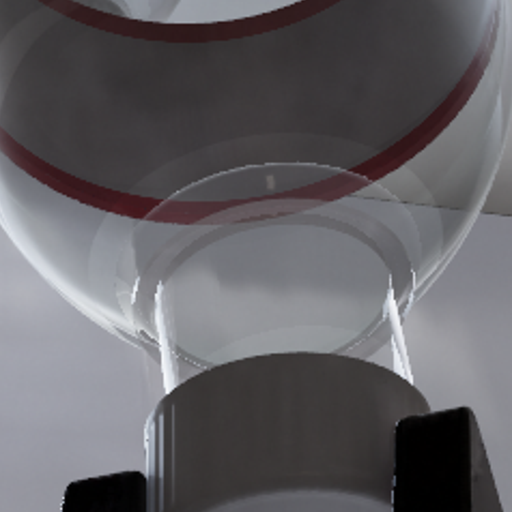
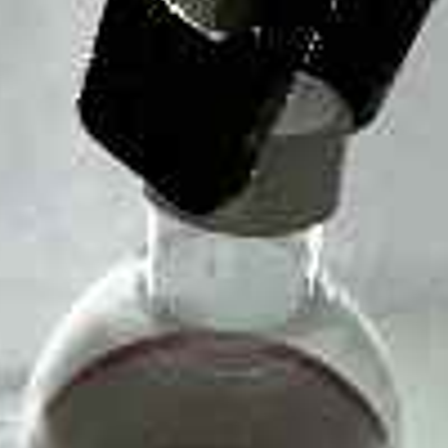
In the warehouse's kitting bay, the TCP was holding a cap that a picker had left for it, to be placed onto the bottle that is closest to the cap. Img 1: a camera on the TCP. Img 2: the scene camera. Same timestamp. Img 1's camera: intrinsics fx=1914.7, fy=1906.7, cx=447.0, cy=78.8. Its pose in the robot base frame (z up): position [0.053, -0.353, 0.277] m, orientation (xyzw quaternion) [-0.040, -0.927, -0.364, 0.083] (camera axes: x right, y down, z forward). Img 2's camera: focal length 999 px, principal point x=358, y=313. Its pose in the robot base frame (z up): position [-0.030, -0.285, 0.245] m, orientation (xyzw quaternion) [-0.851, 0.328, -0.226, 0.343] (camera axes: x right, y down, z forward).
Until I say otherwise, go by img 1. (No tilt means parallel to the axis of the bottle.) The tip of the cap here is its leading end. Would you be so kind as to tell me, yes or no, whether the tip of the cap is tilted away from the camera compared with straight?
No
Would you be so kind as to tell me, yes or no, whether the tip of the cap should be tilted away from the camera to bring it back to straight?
Yes
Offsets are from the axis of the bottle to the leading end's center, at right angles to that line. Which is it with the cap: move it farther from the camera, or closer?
Move it closer to the camera, 1 mm.
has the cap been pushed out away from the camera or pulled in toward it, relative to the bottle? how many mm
pushed out away from the camera, 1 mm
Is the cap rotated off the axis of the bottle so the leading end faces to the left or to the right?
right
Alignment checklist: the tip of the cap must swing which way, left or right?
left
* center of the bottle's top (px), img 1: x=275, y=306
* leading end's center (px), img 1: x=289, y=434
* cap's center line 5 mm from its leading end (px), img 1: x=291, y=480
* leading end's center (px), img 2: x=240, y=183
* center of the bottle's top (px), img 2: x=231, y=274
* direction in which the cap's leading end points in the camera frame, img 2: [-0.16, 0.81, 0.57]
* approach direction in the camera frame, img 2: [-0.16, 0.73, 0.66]
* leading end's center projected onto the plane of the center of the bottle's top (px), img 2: x=231, y=270
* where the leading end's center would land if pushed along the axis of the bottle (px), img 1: x=270, y=311
